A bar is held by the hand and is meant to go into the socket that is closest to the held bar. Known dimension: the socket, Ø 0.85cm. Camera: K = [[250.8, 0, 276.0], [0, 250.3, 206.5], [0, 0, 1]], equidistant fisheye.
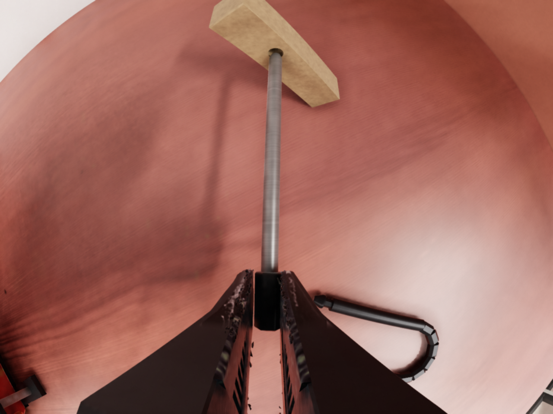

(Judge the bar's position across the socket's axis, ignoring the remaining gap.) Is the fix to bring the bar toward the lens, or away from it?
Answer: Toward the lens, 1.7 mm.
